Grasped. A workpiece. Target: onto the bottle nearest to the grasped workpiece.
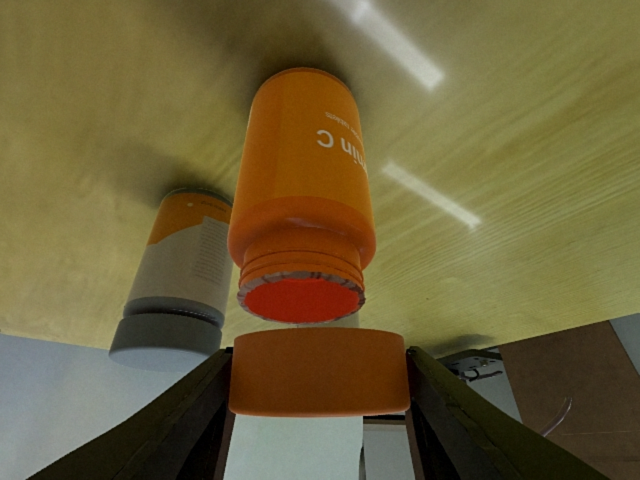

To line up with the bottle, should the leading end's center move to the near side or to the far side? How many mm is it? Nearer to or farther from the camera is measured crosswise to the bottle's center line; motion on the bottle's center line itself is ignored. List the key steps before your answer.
Leading end at (319, 340), bottle at (302, 303)
Gap along the axis ≈ 10.7 mm
Pushed straight on, it lands at (318, 307)
Its miss has a component of 3.4 px to the far side
Scale that way ≈ 1.22 px/mm
Offset = 3.4 / 1.22 = 2.8 mm
=> Near side, 2.8 mm

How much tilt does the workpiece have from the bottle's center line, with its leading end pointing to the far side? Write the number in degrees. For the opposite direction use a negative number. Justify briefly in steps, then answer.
If it were straight, the workpiece would be seen about 73° from end-on
It's seen about 83° from end-on
Its back end leans 83 - 73 = 10° to the far side, so its leading end points to the near side
=> -10
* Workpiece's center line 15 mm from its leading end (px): (319, 395)
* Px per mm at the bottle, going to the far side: 1.3
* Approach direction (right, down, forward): [-0.02, -0.83, 0.56]
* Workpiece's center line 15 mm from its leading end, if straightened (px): (319, 394)
